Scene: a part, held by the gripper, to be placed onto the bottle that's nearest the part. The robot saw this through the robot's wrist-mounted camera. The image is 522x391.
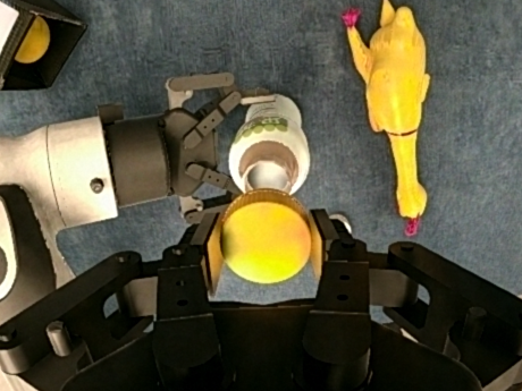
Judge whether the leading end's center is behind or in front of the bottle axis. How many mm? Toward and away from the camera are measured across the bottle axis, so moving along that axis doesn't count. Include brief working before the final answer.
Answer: Leading end at [266, 228], bottle at [267, 184]
Gap along the axis ≈ 75.8 mm
Pushed straight on, it lands at [268, 172]
Its miss has a component of 12.4 px toward the viewer
Scale that way ≈ 1.43 px/mm
Offset = 12.4 / 1.43 = 8.7 mm
So: 8.7 mm in front
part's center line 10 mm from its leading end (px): [265, 238]
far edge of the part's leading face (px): [264, 264]
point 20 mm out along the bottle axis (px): [266, 196]
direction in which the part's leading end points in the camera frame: [-0.06, -0.27, 0.96]
